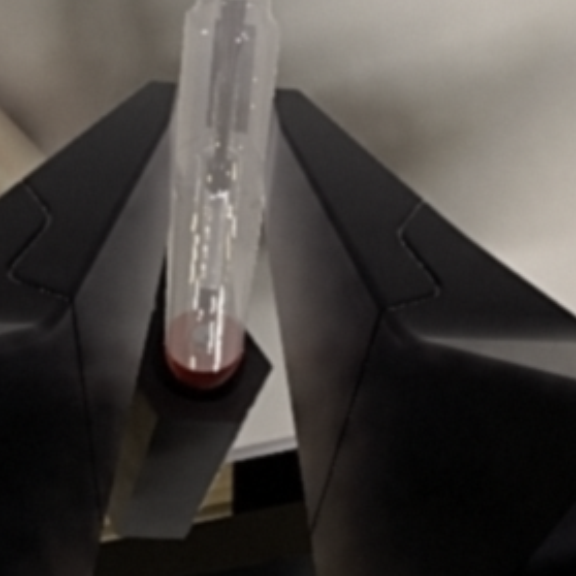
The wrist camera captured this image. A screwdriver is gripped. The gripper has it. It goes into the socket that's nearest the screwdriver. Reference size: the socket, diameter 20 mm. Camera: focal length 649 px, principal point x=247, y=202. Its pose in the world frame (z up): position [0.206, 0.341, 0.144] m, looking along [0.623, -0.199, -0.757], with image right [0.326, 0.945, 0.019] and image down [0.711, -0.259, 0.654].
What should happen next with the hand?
Swing the screwdriver's rear end 10° right and 3° away from the camera, pivoting on its leading end. Shift the screwdriver 3.2 mm away from the camera. Then guide it straight in.
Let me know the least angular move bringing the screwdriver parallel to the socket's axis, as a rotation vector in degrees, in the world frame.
[0, 0, -10]
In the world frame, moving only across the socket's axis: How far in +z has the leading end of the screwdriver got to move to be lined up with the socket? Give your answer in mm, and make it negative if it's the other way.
-3.4
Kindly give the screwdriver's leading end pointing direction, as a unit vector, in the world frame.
[0.91, -0.42, 0.00]
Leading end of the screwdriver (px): x=202, y=365
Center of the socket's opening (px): x=198, y=358
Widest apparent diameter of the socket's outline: 97 px
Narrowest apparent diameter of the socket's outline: 79 px
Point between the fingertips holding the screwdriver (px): x=212, y=117
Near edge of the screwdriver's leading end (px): x=192, y=391
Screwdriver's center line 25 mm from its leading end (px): x=209, y=280
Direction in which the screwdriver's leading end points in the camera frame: [-0.10, 0.76, 0.65]
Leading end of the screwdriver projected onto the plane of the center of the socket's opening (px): x=199, y=372
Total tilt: 10°
